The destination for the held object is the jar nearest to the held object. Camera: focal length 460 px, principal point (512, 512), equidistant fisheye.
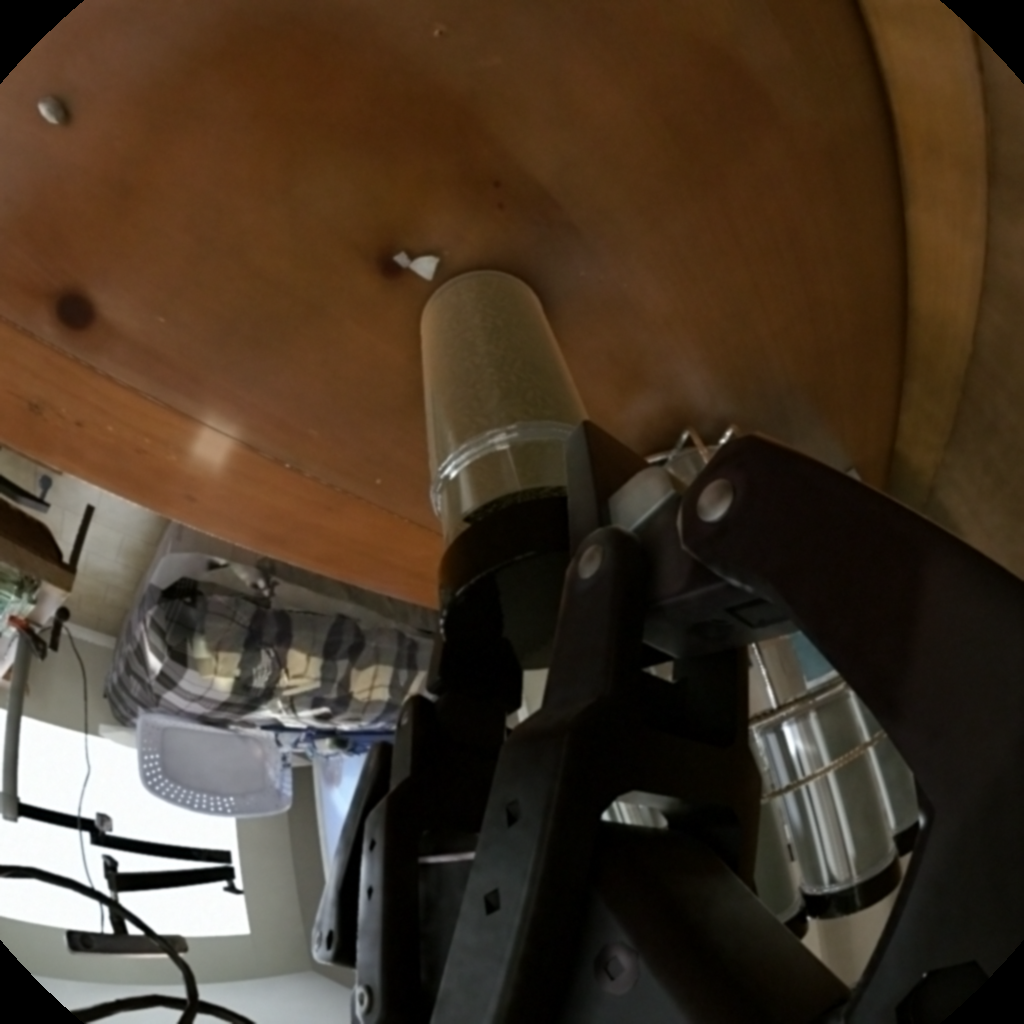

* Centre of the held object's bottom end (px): (542, 572)
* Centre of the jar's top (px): (532, 537)
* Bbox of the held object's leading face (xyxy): [437, 494, 641, 627]
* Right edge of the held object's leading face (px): (641, 546)
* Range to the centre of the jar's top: 10.3 cm
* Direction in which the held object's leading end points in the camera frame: [-0.15, -0.69, 0.70]
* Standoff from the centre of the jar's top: 9.1 mm
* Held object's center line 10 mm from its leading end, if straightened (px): (552, 615)
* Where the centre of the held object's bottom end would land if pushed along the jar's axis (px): (533, 536)

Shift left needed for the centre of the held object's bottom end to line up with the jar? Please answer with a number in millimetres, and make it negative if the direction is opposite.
+0.3

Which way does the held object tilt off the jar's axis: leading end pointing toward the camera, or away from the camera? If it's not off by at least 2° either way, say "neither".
Away

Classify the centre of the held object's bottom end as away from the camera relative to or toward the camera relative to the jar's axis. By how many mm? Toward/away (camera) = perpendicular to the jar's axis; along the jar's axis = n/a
Toward, 0.2 mm
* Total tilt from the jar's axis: 11.2°
